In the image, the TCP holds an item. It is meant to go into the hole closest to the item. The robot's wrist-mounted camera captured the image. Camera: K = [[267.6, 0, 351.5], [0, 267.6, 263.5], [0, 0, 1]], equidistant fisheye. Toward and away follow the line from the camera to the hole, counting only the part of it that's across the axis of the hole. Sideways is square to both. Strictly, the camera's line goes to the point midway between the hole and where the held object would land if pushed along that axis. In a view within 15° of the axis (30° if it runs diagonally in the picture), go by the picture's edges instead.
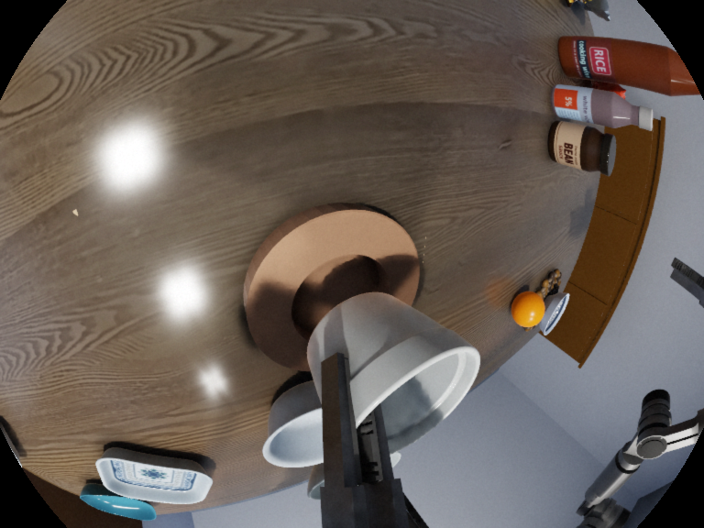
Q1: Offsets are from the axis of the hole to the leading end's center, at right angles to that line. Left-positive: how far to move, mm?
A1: -6.4 mm
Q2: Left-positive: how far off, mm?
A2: 6.4 mm
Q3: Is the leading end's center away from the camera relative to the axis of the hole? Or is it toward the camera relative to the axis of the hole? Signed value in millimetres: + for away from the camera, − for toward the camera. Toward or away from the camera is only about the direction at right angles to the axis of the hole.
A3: 3.7
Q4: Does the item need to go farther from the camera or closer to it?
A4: Closer to the camera, by 3.7 mm.
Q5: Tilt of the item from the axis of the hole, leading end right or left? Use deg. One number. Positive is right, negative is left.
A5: -1.3
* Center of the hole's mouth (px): (343, 304)
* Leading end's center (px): (357, 338)
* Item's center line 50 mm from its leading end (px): (402, 392)
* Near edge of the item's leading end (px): (332, 306)
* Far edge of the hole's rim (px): (364, 332)
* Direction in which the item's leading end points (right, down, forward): [-0.46, -0.41, 0.79]
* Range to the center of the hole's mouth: 19.2 cm
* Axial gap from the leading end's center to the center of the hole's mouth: 29.9 mm
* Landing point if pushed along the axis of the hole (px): (339, 312)
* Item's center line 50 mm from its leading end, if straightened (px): (400, 394)
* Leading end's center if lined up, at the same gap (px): (363, 329)
